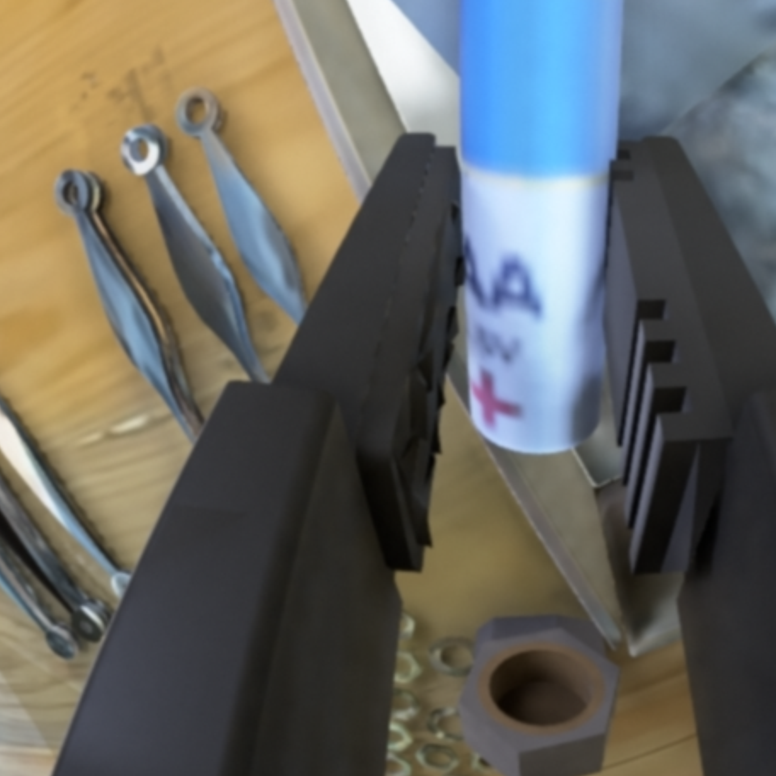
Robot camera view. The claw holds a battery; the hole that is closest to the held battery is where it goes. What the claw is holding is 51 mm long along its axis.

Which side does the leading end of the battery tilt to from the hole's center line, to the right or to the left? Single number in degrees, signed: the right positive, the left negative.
0
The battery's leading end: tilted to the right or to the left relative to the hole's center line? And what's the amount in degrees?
0 deg
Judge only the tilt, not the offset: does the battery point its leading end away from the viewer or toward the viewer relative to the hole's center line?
away
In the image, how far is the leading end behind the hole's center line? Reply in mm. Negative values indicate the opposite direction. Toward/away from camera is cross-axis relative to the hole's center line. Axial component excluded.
-2.3
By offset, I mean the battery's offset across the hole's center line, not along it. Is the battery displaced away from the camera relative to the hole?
No
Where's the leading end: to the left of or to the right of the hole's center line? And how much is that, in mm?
0.4 mm left
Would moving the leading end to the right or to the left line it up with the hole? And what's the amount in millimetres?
0.4 mm right
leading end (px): (535, 419)
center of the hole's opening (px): (541, 686)
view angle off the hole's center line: 31 deg
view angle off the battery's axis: 51 deg
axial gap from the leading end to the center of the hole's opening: 63.0 mm
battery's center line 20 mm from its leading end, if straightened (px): (535, 262)
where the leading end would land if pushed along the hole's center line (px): (539, 696)
